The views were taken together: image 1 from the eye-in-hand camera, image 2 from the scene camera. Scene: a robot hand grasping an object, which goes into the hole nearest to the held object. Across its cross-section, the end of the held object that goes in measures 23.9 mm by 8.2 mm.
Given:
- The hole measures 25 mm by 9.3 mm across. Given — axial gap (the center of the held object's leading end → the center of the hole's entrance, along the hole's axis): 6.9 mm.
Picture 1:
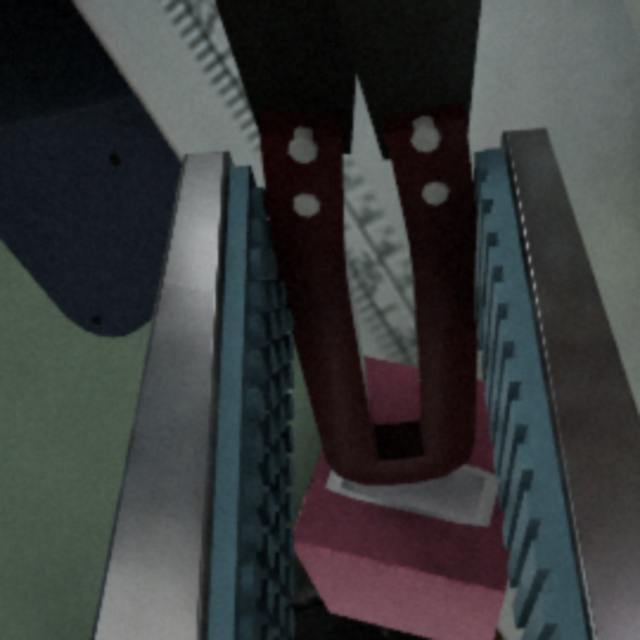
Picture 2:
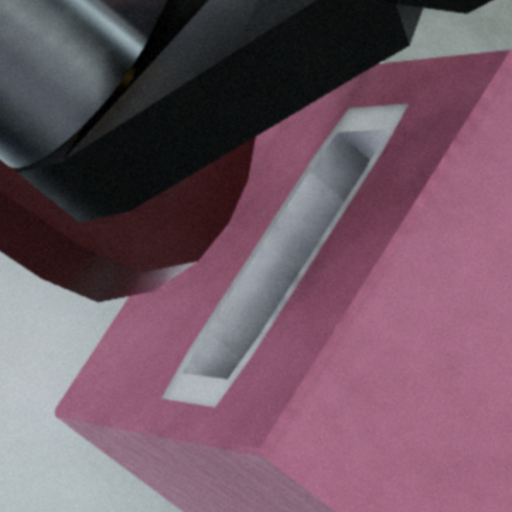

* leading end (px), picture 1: [402, 466]
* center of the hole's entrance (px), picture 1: [413, 482]
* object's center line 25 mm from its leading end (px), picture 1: [392, 376]
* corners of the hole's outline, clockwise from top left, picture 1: [354, 444], [486, 474], [474, 521], [339, 489]
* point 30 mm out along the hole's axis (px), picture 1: [405, 402]
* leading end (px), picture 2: [215, 216]
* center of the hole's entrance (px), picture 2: [284, 251]
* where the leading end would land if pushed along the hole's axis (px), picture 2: [276, 266]
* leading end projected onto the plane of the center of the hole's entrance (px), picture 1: [404, 481]

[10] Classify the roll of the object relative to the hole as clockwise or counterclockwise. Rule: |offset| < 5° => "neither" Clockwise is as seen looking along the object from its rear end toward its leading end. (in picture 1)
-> counterclockwise

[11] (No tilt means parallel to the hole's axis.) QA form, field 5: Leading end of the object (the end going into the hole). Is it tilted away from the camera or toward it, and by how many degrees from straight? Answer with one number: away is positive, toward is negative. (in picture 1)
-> -8°
